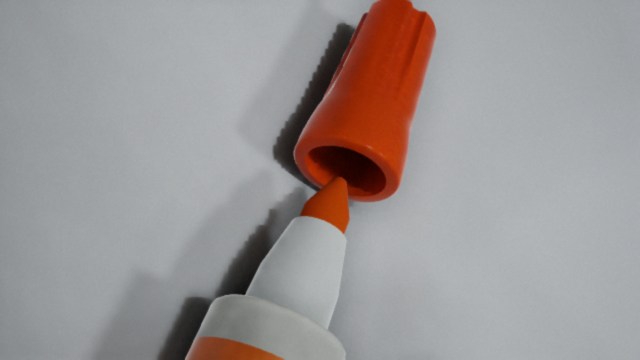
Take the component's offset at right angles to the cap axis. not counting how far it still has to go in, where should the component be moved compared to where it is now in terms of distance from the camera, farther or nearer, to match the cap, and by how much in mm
farther, 2 mm
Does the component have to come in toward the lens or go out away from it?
out
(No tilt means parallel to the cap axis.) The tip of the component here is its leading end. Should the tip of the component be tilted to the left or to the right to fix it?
The tip should be tilted to the left.
